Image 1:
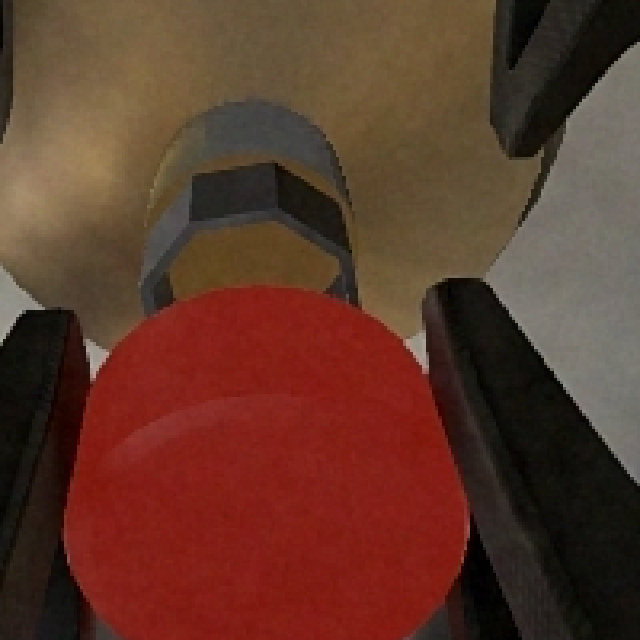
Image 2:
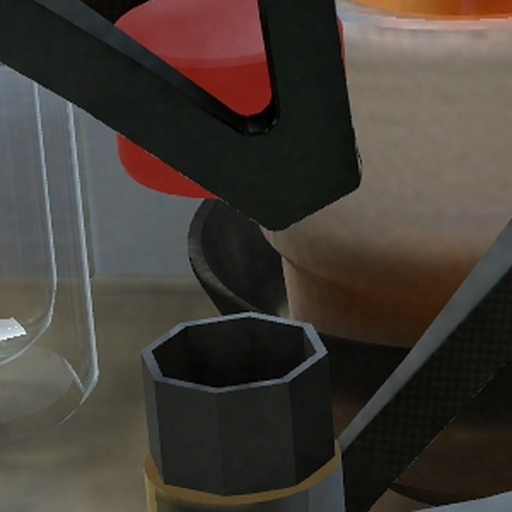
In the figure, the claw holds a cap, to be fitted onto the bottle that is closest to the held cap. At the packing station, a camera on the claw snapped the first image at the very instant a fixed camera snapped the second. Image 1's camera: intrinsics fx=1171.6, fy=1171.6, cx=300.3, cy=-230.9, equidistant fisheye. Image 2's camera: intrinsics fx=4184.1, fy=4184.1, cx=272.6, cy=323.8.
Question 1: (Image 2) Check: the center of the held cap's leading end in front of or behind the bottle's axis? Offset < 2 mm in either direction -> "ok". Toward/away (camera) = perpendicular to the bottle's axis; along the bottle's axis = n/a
ok
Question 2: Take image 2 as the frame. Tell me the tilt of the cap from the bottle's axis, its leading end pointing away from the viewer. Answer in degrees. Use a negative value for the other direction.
0.5
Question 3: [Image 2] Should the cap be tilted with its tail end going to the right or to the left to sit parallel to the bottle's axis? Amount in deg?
right, 0.4°
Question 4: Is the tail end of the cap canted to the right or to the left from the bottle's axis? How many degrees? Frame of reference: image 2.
left, 0.4°
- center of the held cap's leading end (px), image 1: [259, 425]
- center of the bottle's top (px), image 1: [253, 310]
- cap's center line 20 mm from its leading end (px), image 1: [268, 557]
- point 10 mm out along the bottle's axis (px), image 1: [254, 351]
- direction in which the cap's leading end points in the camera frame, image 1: [-0.06, -0.01, 1.00]
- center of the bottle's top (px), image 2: [233, 351]
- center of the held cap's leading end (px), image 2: [235, 157]
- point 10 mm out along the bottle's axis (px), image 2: [228, 286]
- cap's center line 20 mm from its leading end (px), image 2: [223, 21]
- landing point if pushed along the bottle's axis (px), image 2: [251, 350]
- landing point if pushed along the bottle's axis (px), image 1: [254, 291]
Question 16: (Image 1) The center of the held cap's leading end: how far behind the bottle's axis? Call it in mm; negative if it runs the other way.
-3
